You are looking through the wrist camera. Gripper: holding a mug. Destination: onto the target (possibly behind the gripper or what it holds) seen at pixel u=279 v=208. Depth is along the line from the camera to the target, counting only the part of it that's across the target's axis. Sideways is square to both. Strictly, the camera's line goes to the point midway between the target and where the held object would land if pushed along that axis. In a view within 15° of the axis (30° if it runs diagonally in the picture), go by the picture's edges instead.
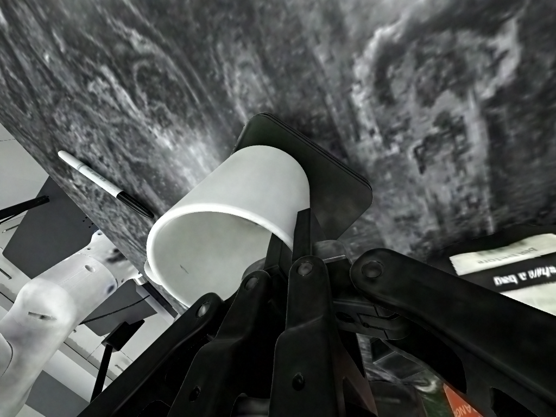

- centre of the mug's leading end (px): (263, 190)
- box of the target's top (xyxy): [200, 106, 382, 278]
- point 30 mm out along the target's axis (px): (271, 224)
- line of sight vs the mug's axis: 28.6 degrees
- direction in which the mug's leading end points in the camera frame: [0.13, -0.51, 0.85]
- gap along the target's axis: 11.2 mm
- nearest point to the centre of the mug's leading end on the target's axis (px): (276, 214)
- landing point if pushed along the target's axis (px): (267, 185)

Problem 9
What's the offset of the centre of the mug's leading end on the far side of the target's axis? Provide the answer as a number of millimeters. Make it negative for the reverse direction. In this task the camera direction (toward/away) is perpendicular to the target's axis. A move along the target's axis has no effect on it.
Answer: -14.3

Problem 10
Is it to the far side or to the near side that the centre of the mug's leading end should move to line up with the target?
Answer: far side

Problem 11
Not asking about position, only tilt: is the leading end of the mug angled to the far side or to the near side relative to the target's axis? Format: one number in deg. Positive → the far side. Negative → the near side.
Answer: -0.5
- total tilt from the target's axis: 6.1 degrees
